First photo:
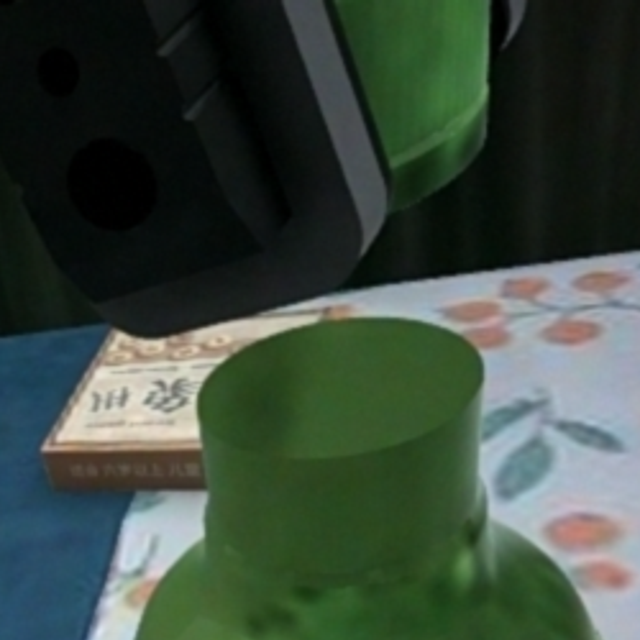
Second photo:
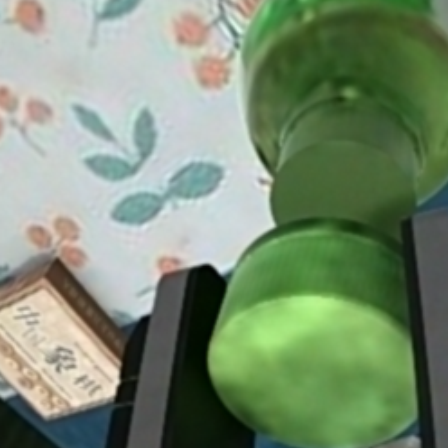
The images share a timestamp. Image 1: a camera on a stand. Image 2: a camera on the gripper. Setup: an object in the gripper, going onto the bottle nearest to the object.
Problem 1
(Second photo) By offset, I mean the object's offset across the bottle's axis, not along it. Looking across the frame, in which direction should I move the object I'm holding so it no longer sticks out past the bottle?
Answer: To the left.

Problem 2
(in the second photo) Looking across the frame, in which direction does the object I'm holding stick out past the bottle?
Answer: To the right.

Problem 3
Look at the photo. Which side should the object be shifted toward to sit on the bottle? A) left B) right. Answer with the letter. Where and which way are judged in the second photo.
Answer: A

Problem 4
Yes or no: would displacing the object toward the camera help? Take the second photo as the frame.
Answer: Yes
